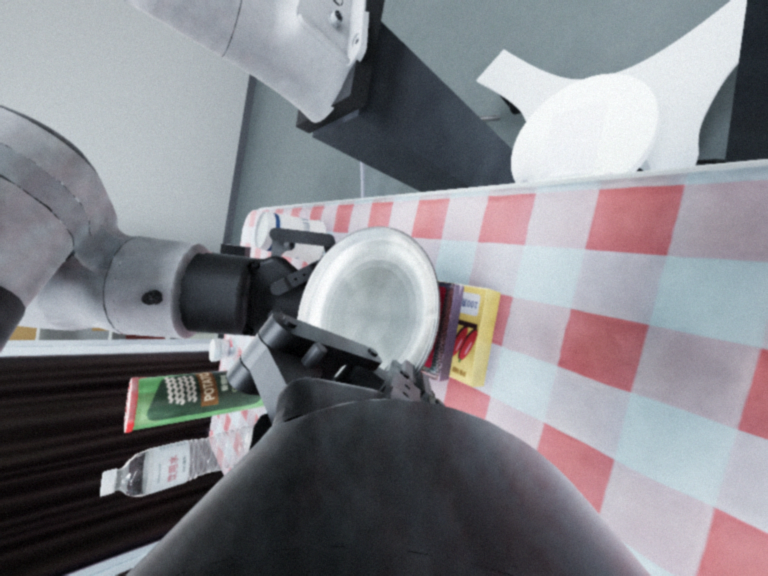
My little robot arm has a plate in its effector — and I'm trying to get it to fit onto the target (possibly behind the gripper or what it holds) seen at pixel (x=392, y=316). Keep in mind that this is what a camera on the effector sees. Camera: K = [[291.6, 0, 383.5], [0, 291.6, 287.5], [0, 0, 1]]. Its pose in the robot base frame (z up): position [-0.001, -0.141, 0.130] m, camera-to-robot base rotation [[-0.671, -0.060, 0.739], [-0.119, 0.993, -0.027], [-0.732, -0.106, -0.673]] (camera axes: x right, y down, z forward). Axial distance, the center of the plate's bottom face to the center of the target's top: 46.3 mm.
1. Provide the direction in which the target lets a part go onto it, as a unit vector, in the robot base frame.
[0.00, 0.00, -1.00]
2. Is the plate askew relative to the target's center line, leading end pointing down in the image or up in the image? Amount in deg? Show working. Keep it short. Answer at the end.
Leading end at (367, 316)
10 mm back along its center line: (359, 314)
If it were straight, that would be at (357, 316)
The difference has a component of 2.0 px up in the image
At about 1.32 px/mm, that's 2.0 / 1.32 = 1.5 mm
Its rear end leans asin(1.5 / 10) = 9° that way, so its leading end points down in the image
Answer: 9° down
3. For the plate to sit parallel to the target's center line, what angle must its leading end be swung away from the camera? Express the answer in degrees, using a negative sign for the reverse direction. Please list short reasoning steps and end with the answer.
Leading end at (367, 316)
10 mm back along its center line: (359, 314)
If it were straight, that would be at (357, 316)
The difference has a component of 1.2 px towards the camera
At about 0.81 px/mm, that's 1.2 / 0.81 = 1.5 mm
Its rear end leans asin(1.5 / 10) = 9° that way, so its leading end points away from the camera
Answer: -9
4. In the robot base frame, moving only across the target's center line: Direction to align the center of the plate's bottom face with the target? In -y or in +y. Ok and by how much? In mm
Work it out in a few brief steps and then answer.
Move down in the image ≈ -1.4 mm, along [-0.10, 1.00, 0.00]
Move away from the camera ≈ 19.2 mm, along [1.00, 0.10, 0.00]
y: -1.4 × 1.0 + 19.2 × 0.1 = 0.5 mm
Answer: 0.5 mm +y
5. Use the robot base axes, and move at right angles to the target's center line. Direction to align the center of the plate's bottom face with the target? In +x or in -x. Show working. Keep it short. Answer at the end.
Move down in the image ≈ -1.4 mm, along [-0.10, 1.00, 0.00]
Move away from the camera ≈ 19.2 mm, along [1.00, 0.10, 0.00]
x: -1.4 × -0.1 + 19.2 × 1.0 = 19.3 mm
Answer: +x
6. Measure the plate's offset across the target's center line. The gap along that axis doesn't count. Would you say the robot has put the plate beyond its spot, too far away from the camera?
No
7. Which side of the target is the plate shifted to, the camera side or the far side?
The camera side, 19.2 mm.
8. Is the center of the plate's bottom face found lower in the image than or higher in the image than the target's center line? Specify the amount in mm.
1.4 mm lower
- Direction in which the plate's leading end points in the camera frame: [0.61, 0.26, 0.75]
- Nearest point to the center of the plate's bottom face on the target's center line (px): (353, 314)
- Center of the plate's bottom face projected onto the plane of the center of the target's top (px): (407, 318)
